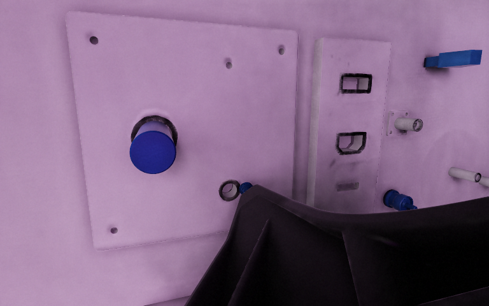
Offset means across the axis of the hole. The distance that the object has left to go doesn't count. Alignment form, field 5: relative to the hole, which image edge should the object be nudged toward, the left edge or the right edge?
Left edge
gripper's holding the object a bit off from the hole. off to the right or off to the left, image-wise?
to the right
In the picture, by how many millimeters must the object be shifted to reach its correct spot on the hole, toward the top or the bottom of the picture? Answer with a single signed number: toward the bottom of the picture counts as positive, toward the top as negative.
+1 mm
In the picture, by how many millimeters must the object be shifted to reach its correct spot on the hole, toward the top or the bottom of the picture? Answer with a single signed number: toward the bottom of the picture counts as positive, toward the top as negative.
+1 mm
